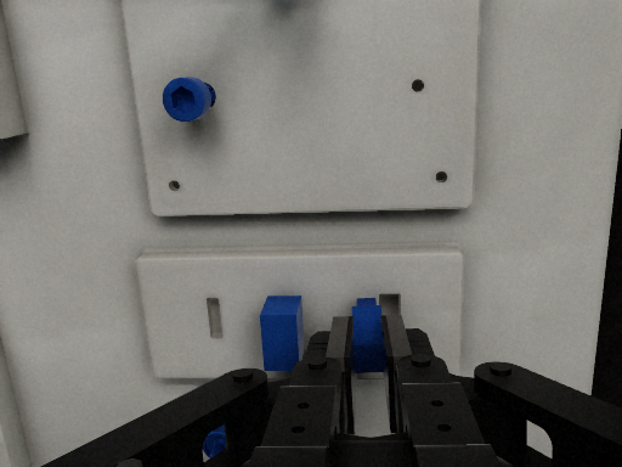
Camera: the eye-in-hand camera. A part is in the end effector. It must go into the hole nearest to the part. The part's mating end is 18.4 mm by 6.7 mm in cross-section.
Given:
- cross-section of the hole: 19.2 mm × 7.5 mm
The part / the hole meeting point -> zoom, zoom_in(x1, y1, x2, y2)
zoom_in(310, 270, 440, 400)
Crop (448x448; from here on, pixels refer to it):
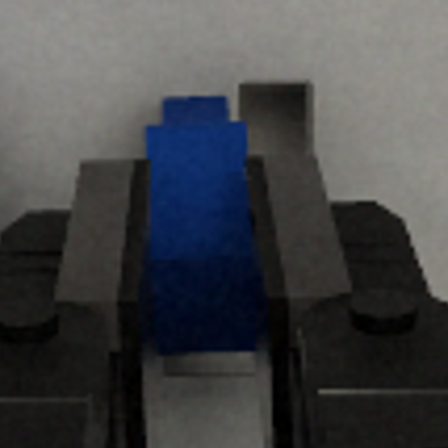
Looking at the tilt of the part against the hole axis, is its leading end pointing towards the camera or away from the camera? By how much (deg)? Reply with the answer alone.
0°
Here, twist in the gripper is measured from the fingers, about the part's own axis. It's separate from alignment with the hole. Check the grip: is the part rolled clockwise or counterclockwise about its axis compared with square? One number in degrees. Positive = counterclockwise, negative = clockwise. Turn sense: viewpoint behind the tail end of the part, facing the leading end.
0
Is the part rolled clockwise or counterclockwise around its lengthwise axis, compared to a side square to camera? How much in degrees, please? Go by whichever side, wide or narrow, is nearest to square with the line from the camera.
Counterclockwise, 1°
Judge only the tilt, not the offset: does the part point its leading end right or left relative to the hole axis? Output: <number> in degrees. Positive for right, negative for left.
-1
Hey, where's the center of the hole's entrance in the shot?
[277, 169]
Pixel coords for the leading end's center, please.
[199, 179]
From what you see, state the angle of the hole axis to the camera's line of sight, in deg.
26°
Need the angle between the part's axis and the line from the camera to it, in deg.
26°
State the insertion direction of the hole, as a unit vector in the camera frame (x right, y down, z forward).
[0.09, -0.30, 0.95]
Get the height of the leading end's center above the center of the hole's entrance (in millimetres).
3 mm
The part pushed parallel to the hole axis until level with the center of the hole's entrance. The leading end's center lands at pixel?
[199, 167]
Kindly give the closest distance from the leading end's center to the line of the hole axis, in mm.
8 mm
